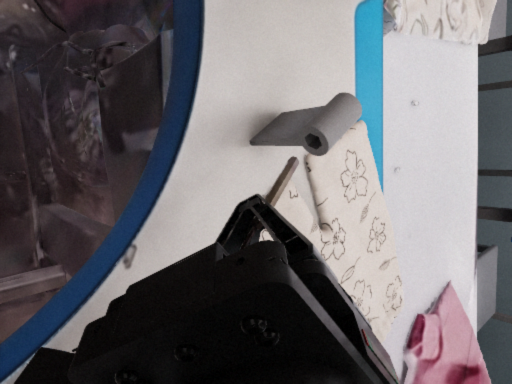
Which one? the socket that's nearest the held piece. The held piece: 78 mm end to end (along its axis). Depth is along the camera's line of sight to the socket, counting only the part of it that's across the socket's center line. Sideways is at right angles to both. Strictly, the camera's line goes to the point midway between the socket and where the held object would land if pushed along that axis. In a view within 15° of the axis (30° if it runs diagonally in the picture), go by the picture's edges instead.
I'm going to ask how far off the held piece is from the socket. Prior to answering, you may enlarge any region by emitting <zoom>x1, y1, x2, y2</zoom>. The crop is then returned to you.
<zoom>250, 110, 350, 210</zoom>
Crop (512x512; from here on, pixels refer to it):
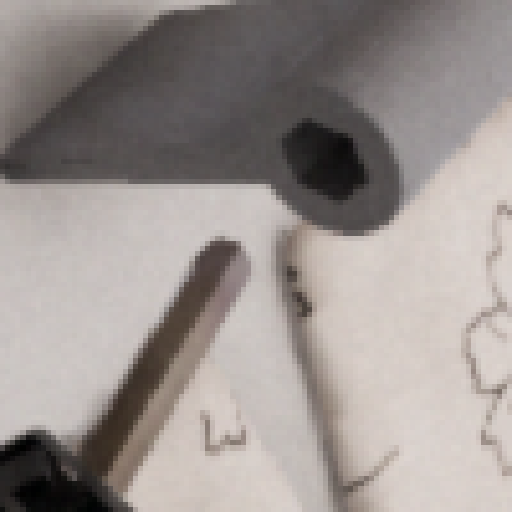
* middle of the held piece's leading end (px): [229, 253]
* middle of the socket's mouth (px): [323, 161]
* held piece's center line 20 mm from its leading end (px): [154, 382]
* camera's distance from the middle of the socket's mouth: 22.0 cm
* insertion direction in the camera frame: [0.62, -0.61, 0.49]
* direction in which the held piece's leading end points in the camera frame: [0.45, -0.73, 0.52]
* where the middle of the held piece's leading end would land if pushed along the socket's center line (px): [329, 153]

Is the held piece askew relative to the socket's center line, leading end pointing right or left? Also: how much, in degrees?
11.4 degrees left

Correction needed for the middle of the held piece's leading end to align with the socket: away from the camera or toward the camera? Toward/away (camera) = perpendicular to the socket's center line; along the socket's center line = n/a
away
